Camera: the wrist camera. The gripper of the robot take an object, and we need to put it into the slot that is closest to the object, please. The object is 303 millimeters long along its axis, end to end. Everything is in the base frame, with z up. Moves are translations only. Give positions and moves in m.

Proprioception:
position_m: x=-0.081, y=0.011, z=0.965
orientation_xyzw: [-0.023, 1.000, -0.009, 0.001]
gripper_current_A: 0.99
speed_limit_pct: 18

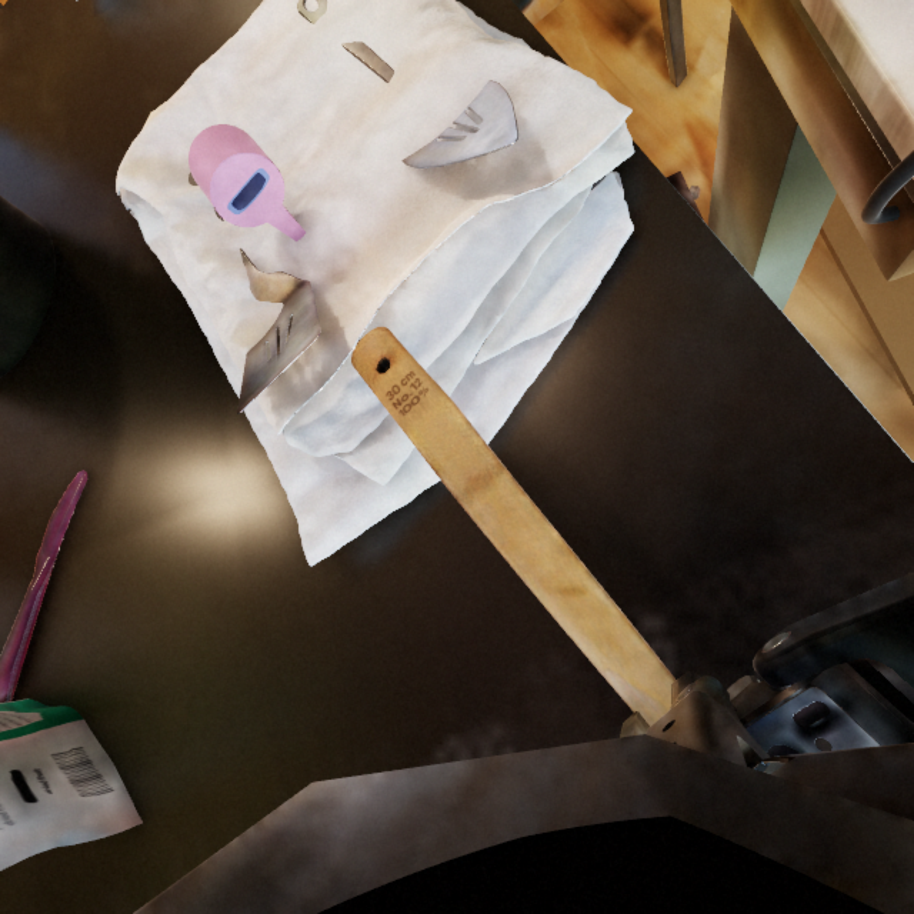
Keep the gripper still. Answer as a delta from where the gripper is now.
x=0.000, y=0.000, z=0.000
